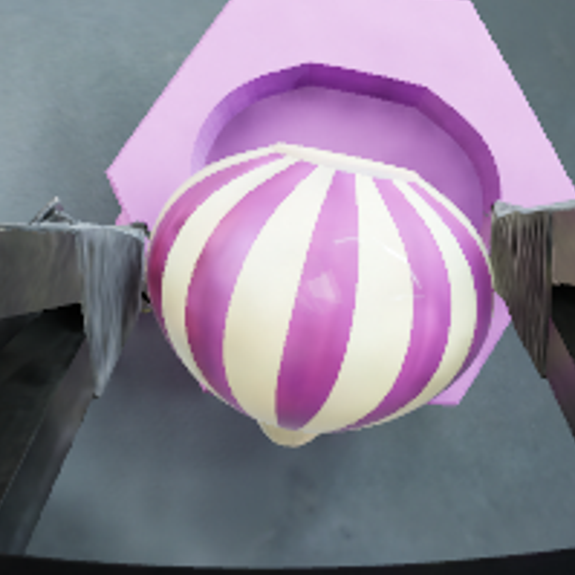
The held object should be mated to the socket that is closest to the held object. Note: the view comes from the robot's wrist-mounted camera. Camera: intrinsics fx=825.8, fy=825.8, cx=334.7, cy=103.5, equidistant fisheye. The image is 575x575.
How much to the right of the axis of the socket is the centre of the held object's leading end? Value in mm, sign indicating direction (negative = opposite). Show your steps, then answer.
Leading end at [319, 283], socket at [345, 188]
Gap along the axis ≈ 22.1 mm
Pushed straight in, it lands at [318, 287]
Its miss has a component of 27.5 px to the left
Scale that way ≈ 5.19 px/mm
Offset = 27.5 / 5.19 = 5.3 mm
Answer: -5.3
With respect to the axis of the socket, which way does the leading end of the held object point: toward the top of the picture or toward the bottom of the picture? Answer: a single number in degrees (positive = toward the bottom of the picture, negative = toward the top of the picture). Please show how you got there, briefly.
Leading end at [319, 283]
30 mm back along its center line: [318, 342]
If it were straight, that would be at [321, 276]
The difference has a component of 66.0 px toward the bottom of the picture
At about 7.67 px/mm, that's 66.0 / 7.67 = 8.6 mm
Its tail end leans asin(8.6 / 30) = 17° that way, so its leading end points toward the top of the picture
Answer: -17
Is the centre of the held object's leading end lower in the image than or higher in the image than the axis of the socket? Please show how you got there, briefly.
Leading end at [319, 283], socket at [345, 188]
Gap along the axis ≈ 22.1 mm
Pushed straight in, it lands at [318, 287]
Its miss has a component of 98.8 px toward the bottom of the picture
Scale that way ≈ 5.15 px/mm
Offset = 98.8 / 5.15 = 19.2 mm
Answer: lower
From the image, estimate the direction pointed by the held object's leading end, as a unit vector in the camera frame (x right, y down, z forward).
[-0.01, -0.04, 1.00]
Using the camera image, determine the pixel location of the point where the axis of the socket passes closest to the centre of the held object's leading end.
[351, 169]
